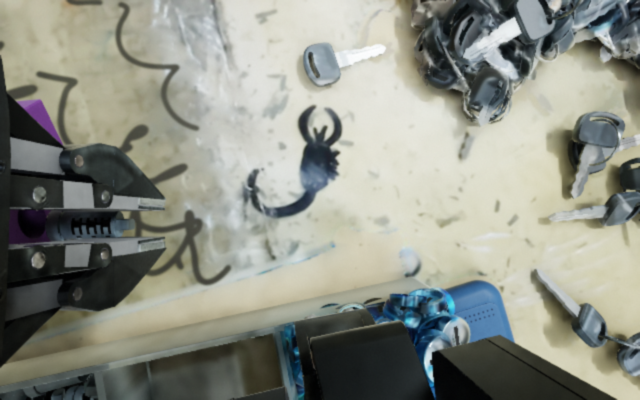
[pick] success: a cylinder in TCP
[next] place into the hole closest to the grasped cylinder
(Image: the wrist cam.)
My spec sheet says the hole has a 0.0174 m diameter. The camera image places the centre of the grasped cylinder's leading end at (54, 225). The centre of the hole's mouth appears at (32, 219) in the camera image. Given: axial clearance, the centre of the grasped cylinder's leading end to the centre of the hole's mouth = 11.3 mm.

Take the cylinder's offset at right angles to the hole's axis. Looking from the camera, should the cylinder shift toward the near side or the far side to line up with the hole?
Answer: Far side

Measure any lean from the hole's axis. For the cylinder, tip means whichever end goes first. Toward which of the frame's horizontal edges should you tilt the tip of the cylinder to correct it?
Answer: Toward the bottom edge

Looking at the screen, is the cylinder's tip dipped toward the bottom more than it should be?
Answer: No

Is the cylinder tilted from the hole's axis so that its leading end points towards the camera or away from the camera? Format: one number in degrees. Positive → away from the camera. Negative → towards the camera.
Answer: -5

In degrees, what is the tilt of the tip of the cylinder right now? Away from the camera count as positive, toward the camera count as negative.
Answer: -5°

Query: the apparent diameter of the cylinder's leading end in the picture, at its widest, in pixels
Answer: 34

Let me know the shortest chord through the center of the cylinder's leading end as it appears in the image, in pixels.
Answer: 19

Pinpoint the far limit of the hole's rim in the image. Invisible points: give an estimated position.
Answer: (46, 217)

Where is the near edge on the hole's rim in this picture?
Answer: (17, 220)

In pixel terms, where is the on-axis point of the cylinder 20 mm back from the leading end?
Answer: (105, 224)

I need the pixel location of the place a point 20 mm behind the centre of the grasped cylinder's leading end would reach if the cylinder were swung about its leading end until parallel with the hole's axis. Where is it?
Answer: (102, 219)

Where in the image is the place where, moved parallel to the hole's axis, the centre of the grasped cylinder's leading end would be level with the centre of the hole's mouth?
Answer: (27, 228)
